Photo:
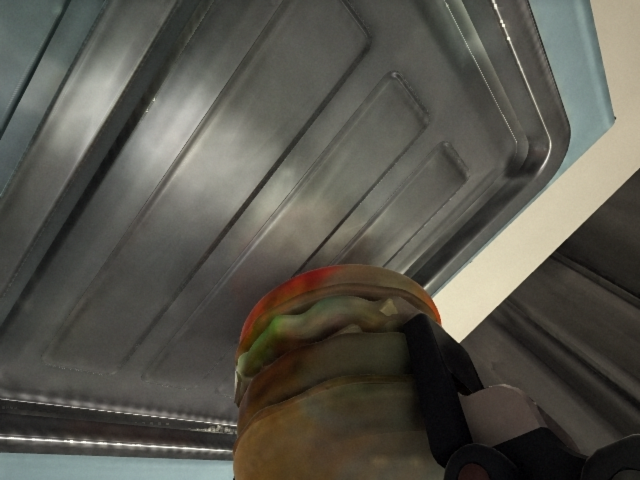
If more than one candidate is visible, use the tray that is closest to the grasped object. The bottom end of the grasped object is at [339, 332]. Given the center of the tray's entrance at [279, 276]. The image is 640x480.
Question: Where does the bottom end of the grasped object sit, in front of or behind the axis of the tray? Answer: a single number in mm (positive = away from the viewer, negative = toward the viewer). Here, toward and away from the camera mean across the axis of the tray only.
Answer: +32
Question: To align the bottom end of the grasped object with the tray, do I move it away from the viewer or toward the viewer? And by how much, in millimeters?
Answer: toward, 32 mm
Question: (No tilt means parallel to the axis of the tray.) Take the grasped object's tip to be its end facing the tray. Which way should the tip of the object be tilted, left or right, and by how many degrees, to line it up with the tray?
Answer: Left, 12.6 degrees
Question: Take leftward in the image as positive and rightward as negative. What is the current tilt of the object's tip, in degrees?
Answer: -12.6°
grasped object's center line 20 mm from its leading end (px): [348, 379]
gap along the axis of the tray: 10 mm
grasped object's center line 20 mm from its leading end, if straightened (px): [360, 375]
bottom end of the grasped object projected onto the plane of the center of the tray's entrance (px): [330, 315]
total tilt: 12.6°
